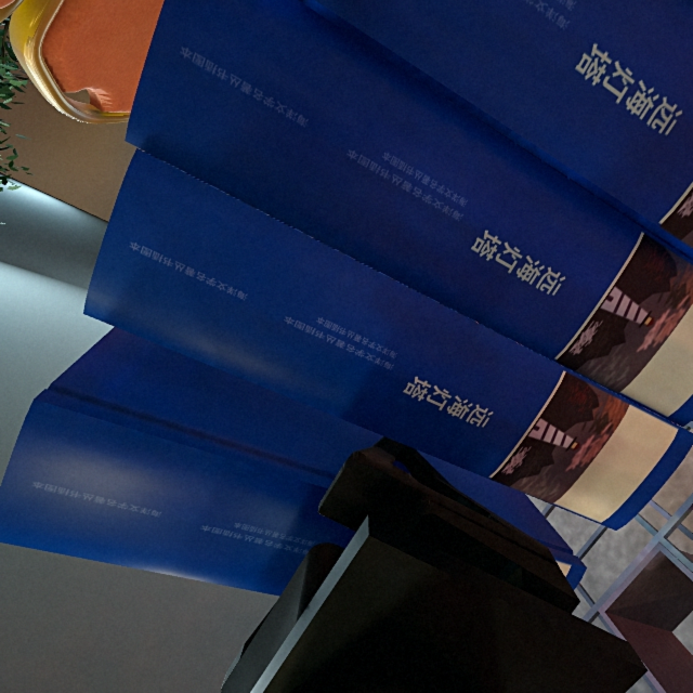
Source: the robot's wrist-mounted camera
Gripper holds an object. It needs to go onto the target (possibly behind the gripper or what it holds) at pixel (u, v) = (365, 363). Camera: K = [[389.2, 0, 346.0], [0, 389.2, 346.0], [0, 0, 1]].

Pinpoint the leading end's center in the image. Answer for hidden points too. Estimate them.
[343, 396]
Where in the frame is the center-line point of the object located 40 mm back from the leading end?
[309, 456]
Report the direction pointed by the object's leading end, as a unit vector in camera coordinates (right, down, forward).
[0.47, -0.84, -0.25]
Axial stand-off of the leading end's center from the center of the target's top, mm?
18.4 mm
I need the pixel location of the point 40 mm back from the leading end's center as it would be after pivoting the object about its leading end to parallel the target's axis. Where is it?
[310, 457]
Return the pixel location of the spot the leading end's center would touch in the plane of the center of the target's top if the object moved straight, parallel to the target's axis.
[360, 366]
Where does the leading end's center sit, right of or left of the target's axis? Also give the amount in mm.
Left, 1.7 mm
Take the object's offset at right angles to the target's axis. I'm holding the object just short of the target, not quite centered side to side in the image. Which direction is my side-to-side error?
Leftward.
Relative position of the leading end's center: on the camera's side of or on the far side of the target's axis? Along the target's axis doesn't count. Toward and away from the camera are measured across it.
Camera's side
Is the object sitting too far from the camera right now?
No
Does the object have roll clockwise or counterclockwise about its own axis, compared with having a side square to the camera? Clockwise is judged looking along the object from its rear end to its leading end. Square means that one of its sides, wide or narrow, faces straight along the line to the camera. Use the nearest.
Clockwise
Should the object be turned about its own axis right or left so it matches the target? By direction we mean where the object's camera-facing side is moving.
Left
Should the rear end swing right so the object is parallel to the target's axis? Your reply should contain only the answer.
Yes
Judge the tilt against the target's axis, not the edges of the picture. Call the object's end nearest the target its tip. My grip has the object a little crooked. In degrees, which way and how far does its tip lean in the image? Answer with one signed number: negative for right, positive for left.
-2°
